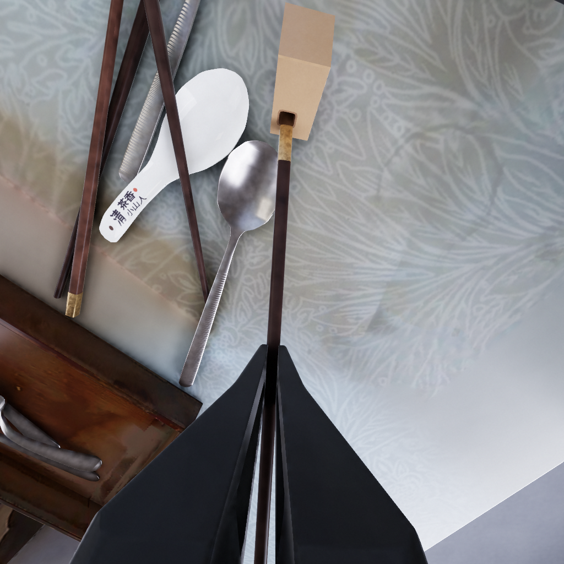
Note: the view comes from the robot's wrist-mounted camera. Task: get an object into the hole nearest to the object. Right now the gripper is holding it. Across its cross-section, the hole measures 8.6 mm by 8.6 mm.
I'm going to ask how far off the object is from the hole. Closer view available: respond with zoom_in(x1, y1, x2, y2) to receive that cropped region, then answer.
zoom_in(210, 80, 310, 180)
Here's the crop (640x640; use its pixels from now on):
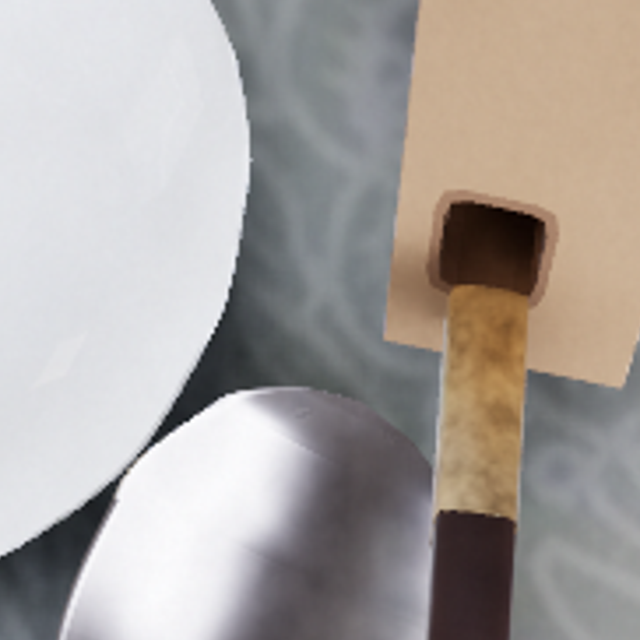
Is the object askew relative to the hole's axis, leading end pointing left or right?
Left
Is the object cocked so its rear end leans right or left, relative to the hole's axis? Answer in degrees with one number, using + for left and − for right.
-3
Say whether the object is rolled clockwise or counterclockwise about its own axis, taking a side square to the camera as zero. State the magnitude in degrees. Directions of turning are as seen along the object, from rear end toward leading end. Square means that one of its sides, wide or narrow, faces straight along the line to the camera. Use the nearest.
Clockwise, 5°
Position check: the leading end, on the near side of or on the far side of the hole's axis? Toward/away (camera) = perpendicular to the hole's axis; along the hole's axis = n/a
Far side
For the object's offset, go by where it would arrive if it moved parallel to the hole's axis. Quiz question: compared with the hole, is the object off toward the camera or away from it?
Away from it
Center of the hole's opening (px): [491, 251]
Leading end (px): [486, 311]
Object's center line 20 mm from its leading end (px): [474, 519]
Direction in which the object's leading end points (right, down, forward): [0.05, -0.98, 0.18]
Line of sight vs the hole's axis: 45°
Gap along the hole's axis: 1.8 mm
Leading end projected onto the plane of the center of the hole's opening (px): [488, 293]
